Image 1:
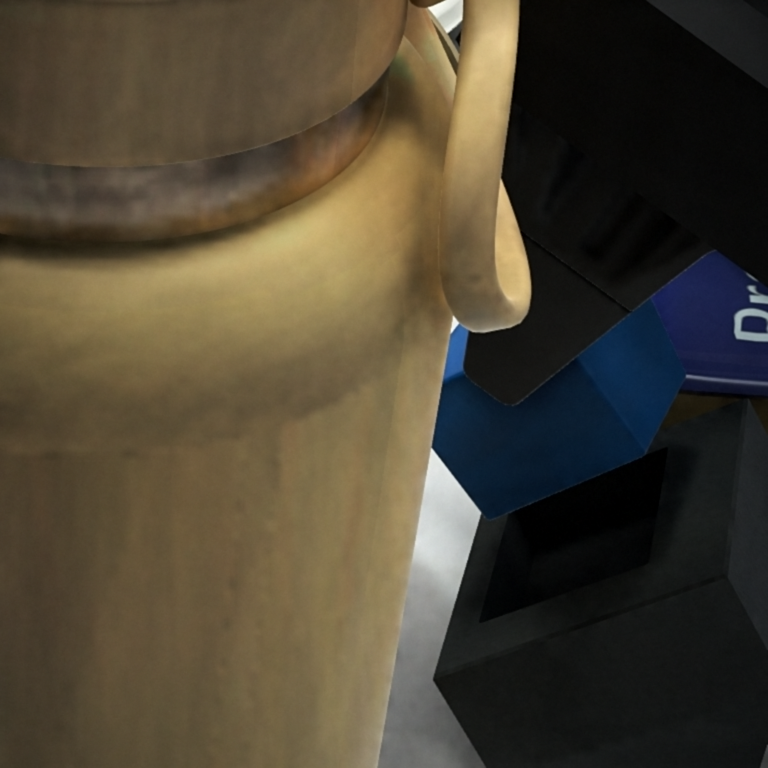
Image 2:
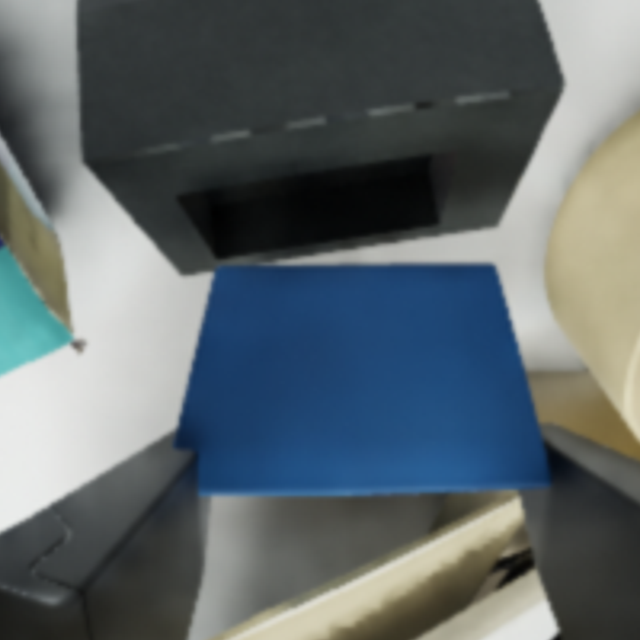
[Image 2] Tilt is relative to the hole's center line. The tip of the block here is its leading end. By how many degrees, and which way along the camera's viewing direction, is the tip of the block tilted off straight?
4° toward the camera
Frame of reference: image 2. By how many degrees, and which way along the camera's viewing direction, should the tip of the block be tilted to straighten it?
4° away from the camera
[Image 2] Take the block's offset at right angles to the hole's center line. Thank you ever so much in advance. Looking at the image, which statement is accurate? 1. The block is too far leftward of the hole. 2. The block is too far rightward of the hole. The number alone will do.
2
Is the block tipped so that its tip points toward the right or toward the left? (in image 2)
Its tip points toward the right.
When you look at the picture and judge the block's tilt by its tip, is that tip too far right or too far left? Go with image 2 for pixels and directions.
The tip is too far right.
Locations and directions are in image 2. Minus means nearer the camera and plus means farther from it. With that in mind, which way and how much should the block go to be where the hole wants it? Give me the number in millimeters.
+11.2 mm
